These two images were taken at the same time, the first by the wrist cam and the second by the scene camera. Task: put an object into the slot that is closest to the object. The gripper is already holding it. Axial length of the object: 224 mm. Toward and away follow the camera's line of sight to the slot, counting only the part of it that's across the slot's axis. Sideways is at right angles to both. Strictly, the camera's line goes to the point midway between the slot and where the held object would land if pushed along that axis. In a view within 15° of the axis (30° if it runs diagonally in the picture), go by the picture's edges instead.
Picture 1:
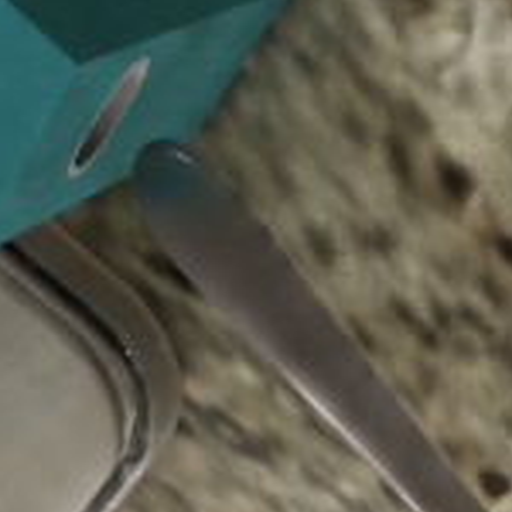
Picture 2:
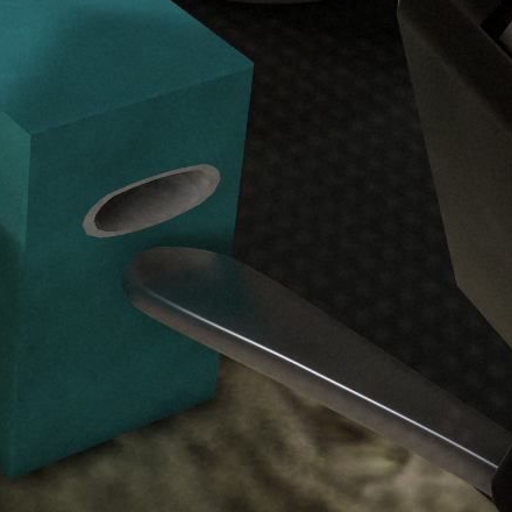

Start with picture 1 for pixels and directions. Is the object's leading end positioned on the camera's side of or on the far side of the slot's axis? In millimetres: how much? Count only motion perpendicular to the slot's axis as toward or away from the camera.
7.8 mm to the far side

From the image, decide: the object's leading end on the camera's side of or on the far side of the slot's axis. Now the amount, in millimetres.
7.8 mm to the far side

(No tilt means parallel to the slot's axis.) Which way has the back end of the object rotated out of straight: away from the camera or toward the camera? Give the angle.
Toward the camera, 9°

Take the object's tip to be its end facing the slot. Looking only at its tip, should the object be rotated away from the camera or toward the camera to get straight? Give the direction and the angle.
Toward the camera, 9°

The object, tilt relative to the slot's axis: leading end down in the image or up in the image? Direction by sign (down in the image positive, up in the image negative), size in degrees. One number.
-7

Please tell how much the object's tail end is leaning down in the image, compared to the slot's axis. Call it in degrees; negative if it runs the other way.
7
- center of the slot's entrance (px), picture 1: (107, 119)
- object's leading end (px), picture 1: (141, 150)
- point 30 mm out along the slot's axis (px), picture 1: (254, 254)
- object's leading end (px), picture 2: (143, 259)
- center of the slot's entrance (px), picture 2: (152, 201)
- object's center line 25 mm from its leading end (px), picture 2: (244, 319)
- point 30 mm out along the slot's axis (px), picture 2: (273, 305)
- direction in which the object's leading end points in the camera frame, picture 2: [-0.57, -0.31, 0.76]
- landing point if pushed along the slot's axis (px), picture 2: (125, 243)
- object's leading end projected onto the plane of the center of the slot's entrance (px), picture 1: (118, 129)
